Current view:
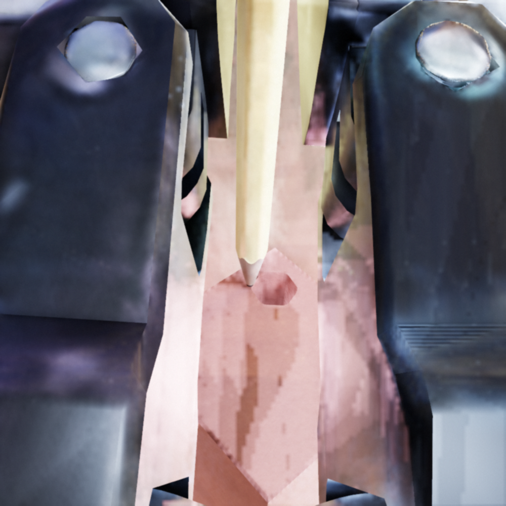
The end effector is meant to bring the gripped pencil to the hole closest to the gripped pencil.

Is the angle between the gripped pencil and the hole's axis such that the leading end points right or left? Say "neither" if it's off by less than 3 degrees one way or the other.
neither
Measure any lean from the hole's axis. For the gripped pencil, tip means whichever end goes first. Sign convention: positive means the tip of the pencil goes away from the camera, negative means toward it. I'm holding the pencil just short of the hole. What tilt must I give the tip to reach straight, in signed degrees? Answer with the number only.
-9
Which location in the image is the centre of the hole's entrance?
[274, 288]
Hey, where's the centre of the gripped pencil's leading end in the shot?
[249, 284]
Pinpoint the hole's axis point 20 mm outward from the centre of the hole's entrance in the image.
[280, 233]
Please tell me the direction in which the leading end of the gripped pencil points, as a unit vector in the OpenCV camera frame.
[-0.03, 0.56, 0.83]
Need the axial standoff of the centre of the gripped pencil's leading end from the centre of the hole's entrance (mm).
1 mm
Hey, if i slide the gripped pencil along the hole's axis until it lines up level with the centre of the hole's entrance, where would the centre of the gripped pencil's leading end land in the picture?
[249, 287]
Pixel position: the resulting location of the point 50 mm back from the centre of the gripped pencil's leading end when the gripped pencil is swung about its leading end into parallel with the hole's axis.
[261, 118]
